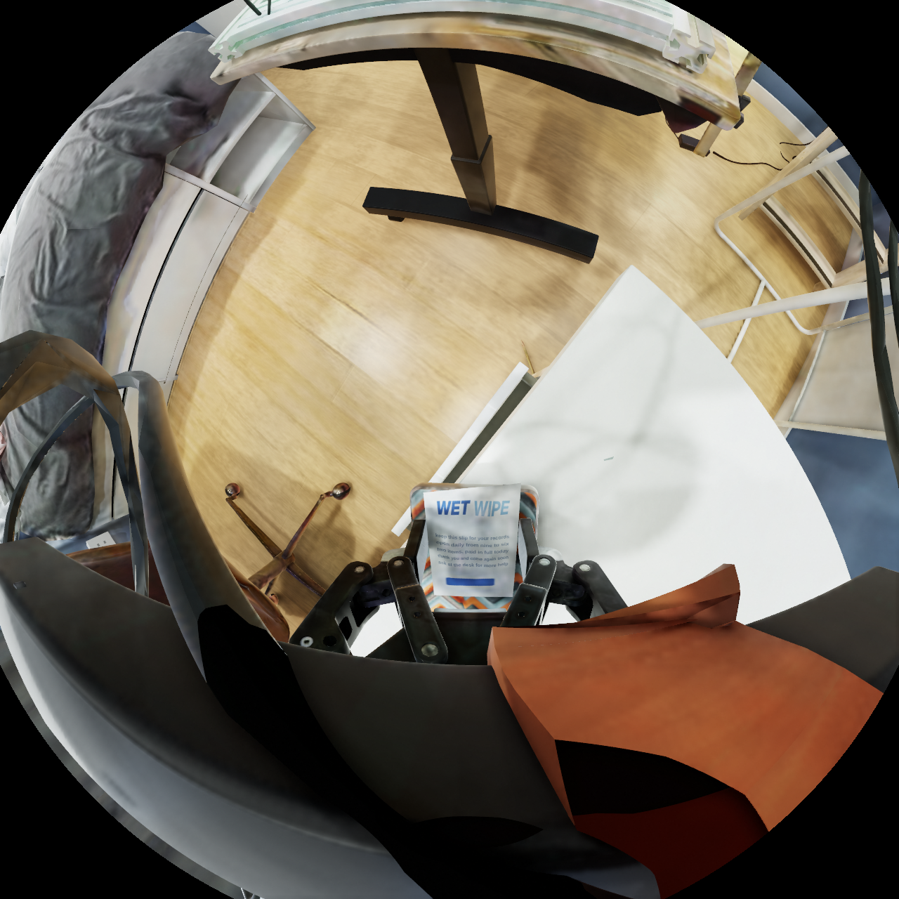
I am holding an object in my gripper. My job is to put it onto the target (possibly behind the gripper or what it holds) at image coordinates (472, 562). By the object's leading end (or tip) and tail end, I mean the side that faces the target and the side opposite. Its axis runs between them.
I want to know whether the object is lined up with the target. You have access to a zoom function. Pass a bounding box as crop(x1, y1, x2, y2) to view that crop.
crop(330, 300, 700, 670)
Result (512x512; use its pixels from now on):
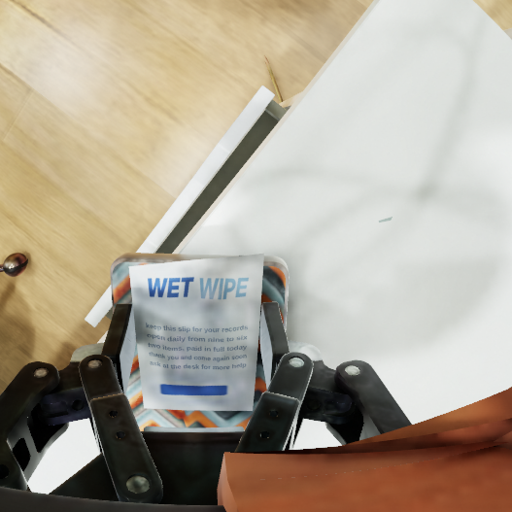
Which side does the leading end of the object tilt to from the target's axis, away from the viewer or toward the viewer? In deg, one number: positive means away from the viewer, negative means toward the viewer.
-9
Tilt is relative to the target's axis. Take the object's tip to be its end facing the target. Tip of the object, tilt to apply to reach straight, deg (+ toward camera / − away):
-9°
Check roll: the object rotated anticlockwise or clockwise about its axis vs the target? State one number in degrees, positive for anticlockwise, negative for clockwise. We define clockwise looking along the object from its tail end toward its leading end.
0
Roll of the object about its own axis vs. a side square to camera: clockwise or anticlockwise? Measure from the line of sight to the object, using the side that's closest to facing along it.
Anticlockwise
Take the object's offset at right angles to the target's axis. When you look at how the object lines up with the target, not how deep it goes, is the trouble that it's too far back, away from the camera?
No
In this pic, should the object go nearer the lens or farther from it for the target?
Farther
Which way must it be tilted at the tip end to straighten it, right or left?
right
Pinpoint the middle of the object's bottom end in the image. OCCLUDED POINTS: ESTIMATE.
(197, 342)
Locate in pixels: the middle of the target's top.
(197, 363)
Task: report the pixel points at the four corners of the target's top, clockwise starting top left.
(107, 258), (290, 263), (274, 449), (121, 438)
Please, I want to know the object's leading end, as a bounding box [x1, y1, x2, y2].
[128, 257, 263, 410]
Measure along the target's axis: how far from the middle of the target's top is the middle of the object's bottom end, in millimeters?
10 mm
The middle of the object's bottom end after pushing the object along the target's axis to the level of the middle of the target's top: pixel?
(199, 332)
